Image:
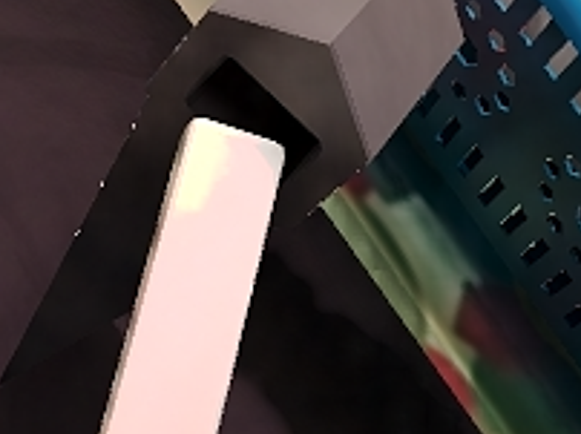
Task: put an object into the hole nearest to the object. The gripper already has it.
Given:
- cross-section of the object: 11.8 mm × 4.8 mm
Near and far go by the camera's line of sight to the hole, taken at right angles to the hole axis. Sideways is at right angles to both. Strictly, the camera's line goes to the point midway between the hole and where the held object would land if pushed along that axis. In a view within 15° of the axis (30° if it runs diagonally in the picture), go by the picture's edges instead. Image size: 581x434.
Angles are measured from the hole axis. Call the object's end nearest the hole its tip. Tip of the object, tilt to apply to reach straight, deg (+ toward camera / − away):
-17°
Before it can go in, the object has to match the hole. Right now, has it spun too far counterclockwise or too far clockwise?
counterclockwise
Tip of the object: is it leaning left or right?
Left.
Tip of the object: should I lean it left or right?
Right.
